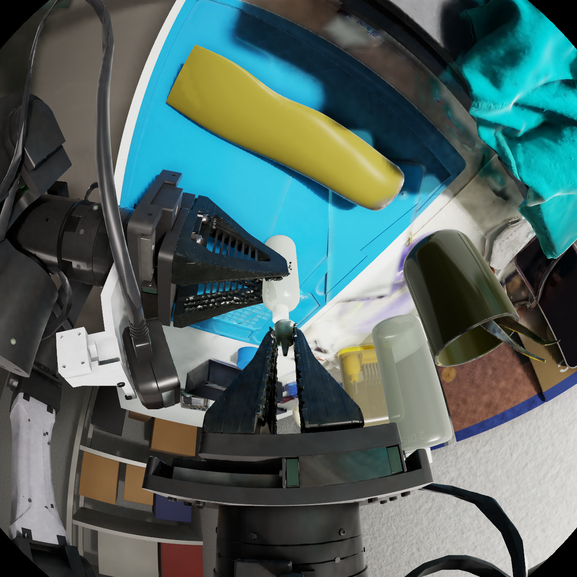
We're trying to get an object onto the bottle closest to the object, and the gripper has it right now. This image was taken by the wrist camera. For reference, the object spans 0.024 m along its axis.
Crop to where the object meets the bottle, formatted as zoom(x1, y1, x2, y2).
zoom(240, 300, 340, 400)
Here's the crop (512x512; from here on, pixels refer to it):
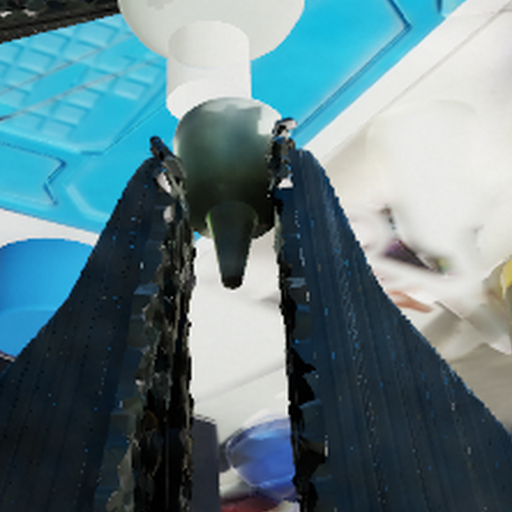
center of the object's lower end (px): [231, 139]
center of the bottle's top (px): [208, 103]
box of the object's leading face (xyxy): [173, 95, 290, 181]
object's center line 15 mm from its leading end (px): [232, 226]
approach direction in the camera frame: [-0.03, -0.75, 0.66]
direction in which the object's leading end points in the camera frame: [-0.02, -0.56, 0.83]
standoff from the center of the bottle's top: 5 mm
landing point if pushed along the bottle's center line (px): [230, 105]
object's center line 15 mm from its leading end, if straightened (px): [235, 244]

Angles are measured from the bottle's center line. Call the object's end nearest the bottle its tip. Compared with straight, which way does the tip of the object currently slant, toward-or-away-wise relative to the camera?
Away from the camera

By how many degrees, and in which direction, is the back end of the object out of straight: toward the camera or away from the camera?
14°, toward the camera

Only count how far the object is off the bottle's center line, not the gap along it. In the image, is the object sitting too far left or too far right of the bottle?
Right

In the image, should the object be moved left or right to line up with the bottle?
Left

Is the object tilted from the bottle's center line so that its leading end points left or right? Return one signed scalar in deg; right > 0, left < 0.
1
